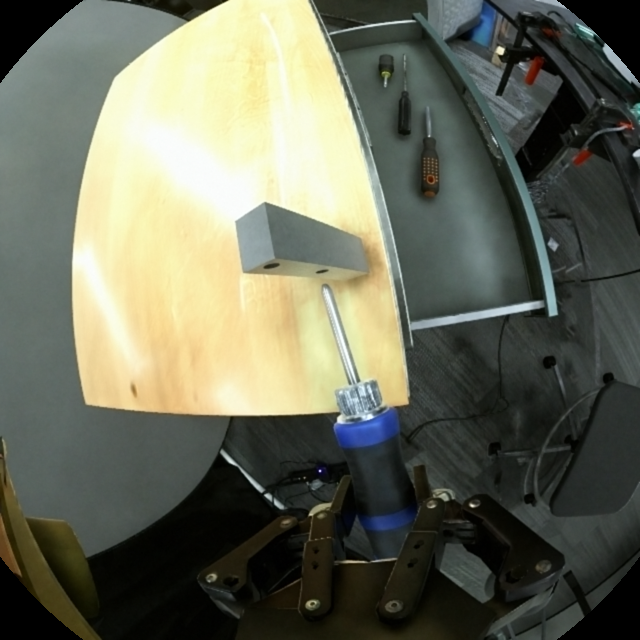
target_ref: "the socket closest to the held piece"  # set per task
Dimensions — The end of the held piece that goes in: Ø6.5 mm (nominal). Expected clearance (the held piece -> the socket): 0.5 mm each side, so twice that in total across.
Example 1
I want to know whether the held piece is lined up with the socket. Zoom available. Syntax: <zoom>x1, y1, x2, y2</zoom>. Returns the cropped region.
<zoom>260, 250, 360, 350</zoom>
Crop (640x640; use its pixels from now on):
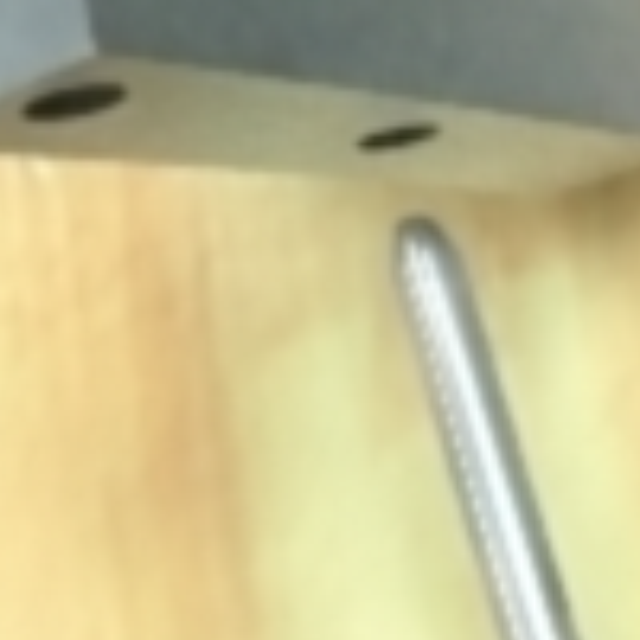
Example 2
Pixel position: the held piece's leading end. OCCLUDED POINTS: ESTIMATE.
(412,221)
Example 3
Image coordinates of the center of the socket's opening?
(398,137)
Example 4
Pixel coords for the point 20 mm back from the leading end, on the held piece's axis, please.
(477,436)
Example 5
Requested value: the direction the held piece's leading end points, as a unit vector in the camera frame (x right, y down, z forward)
[-0.27, -0.95, 0.16]
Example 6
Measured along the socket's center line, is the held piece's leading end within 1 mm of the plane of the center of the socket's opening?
no
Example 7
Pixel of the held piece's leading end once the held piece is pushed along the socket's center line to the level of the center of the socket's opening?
(395,144)
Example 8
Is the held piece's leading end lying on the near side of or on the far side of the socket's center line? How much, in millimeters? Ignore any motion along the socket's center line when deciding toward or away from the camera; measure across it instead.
Unclear from this view: somewhere between 0.0 mm and 12.0 mm to the far side. A closer look or another angle would help.
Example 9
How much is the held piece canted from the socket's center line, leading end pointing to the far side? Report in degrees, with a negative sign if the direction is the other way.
7
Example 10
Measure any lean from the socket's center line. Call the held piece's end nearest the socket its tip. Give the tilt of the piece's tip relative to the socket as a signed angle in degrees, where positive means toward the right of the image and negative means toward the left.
-4°
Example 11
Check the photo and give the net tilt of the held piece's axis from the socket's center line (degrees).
8 deg
